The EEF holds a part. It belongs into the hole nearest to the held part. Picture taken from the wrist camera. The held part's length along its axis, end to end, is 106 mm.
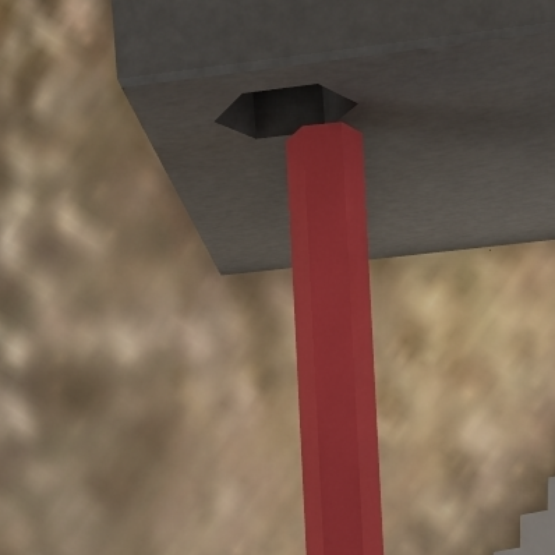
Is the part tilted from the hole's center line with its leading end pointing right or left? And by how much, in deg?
Right, 1 degree

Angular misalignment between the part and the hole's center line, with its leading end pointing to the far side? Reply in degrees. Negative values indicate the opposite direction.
3

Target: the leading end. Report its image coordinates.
[323, 137]

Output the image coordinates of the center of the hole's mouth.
[285, 112]

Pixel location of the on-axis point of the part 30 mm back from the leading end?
[342, 515]

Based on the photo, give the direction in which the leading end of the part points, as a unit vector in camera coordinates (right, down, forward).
[-0.05, -1.00, 0.04]

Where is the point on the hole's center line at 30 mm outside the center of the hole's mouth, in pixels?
[312, 492]

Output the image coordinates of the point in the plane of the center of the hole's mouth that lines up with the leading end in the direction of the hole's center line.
[321, 109]
